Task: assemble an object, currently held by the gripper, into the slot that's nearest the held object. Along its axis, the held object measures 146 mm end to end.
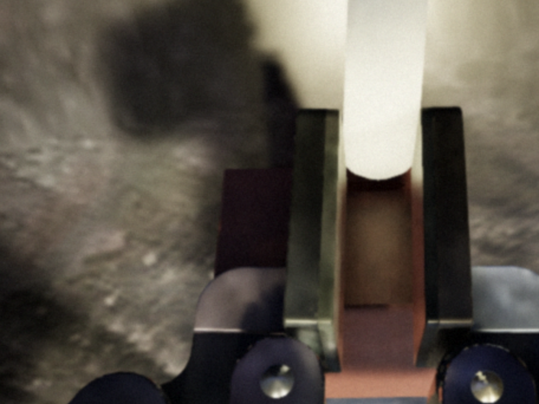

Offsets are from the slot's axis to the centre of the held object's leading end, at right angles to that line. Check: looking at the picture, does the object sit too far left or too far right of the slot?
Too far right
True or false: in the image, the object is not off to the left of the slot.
True
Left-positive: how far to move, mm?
2.0 mm
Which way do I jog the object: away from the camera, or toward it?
away
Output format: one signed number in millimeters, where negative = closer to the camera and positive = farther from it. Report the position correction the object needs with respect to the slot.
0.7
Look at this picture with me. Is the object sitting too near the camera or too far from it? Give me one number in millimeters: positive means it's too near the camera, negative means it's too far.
+0.7 mm
